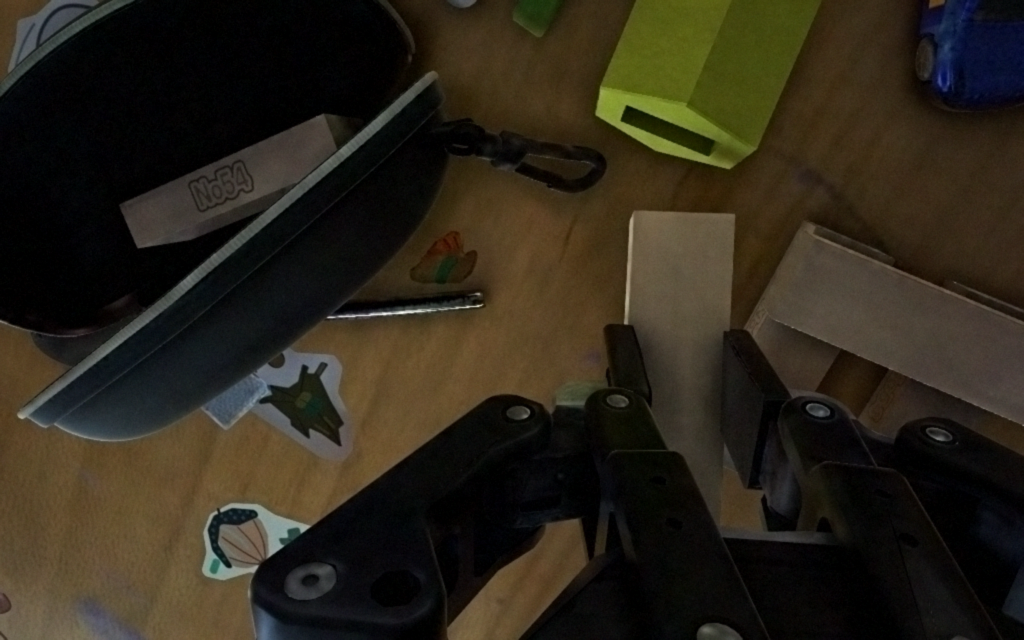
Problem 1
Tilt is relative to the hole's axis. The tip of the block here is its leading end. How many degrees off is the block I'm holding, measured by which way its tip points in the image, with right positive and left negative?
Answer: -20.0°

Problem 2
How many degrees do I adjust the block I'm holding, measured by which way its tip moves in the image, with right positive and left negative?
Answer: 20.0°

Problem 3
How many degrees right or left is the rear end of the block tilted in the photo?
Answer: 20.0° right.

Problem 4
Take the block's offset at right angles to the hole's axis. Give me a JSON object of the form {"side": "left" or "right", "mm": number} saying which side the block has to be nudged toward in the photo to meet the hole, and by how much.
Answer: {"side": "left", "mm": 11}

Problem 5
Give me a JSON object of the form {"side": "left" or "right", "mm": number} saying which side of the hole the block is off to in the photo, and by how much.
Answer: {"side": "right", "mm": 11}

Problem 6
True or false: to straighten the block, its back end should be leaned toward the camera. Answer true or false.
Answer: false
